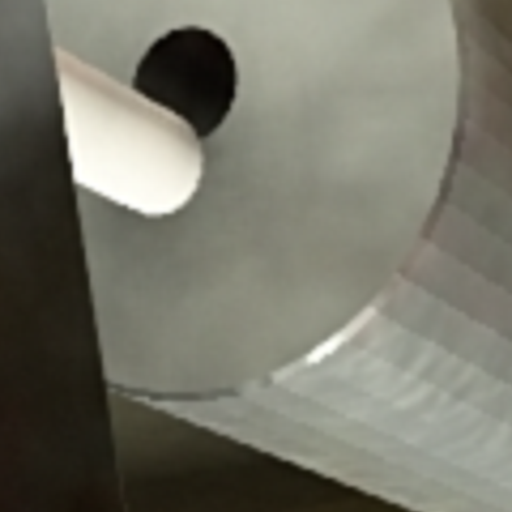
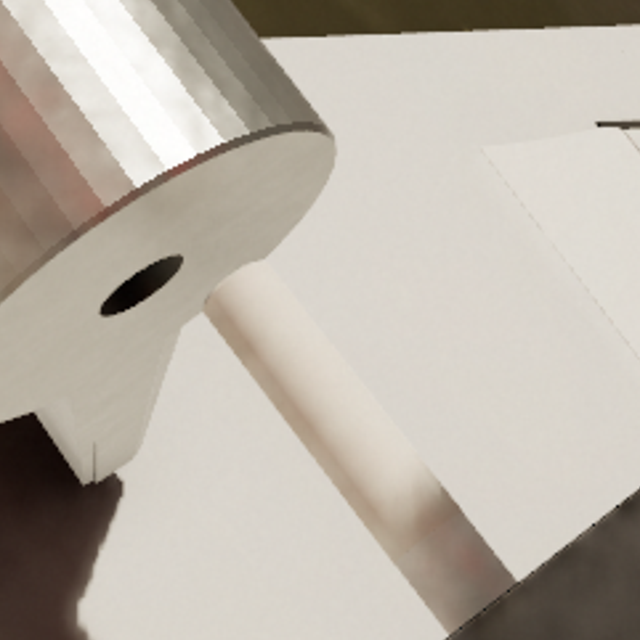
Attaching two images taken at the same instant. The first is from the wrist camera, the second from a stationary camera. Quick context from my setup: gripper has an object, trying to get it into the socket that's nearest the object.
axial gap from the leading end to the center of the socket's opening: 5.7 mm
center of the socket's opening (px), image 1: (183, 85)
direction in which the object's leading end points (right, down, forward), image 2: [-0.59, -0.76, 0.27]
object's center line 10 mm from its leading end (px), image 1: (82, 124)
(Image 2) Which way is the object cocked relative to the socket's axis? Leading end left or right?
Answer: left
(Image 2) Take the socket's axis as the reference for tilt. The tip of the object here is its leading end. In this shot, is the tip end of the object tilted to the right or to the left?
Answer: It's tilted to the left.
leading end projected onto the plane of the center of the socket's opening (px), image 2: (194, 231)
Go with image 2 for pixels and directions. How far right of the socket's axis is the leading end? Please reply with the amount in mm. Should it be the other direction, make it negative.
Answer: 6.3
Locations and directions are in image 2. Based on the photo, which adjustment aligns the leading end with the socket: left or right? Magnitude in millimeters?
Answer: left, 6.3 mm
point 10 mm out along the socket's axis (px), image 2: (207, 378)
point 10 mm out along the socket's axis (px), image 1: (110, 38)
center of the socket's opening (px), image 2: (141, 286)
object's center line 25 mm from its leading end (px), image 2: (419, 526)
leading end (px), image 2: (233, 284)
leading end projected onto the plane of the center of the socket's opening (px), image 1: (202, 188)
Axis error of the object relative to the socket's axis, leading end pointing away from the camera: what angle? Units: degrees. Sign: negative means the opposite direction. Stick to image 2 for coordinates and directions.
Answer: 2
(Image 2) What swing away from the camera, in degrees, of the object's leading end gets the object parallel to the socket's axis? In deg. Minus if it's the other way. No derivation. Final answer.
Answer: -2
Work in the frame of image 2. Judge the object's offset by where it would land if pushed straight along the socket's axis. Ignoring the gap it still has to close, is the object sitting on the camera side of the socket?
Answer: Yes
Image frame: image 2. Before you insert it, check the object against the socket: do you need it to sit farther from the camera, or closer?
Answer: Farther
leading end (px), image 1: (160, 164)
